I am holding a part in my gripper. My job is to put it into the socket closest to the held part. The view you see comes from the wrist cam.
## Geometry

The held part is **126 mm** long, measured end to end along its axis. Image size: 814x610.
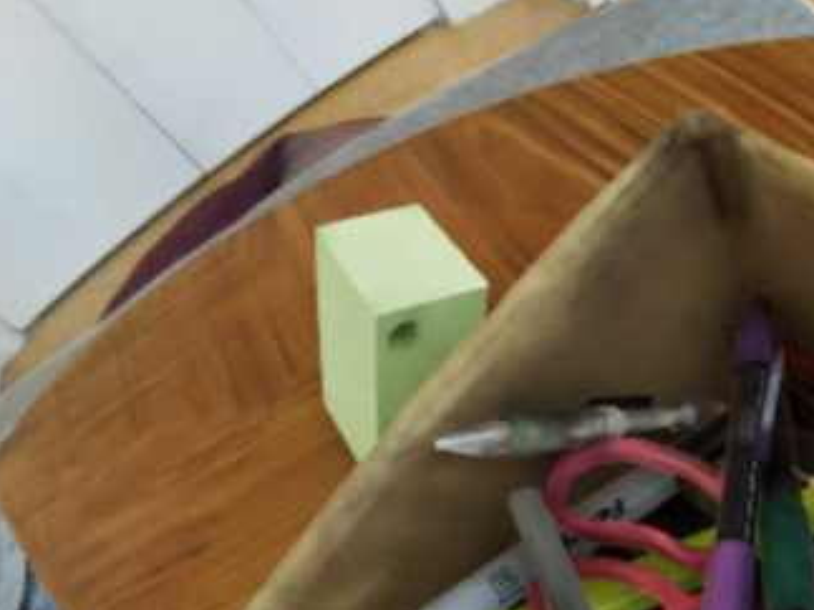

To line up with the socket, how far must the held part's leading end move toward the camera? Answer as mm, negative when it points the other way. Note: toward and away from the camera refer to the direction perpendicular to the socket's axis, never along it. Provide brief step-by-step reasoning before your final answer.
Leading end at [523, 497], socket at [405, 335]
Gap along the axis ≈ 65.7 mm
Pushed straight in, it lands at [400, 328]
Its miss has a component of 8.2 px toward the camera
Scale that way ≈ 2.54 px/mm
Offset = 8.2 / 2.54 = 3.2 mm
Final answer: -3.2
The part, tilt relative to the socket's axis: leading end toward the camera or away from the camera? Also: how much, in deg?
5 degrees away
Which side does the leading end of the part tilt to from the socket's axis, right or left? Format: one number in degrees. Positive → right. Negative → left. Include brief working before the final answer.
Leading end at [523, 497]
20 mm back along its center line: [553, 568]
If it were straight, that would be at [571, 561]
The difference has a component of 19.1 px left
At about 4.65 px/mm, that's 19.1 / 4.65 = 4.1 mm
Its rear end leans asin(4.1 / 20) = 12° that way, so its leading end points right
Final answer: 12
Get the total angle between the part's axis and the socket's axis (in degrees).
13
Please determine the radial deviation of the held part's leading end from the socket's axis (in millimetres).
3.2
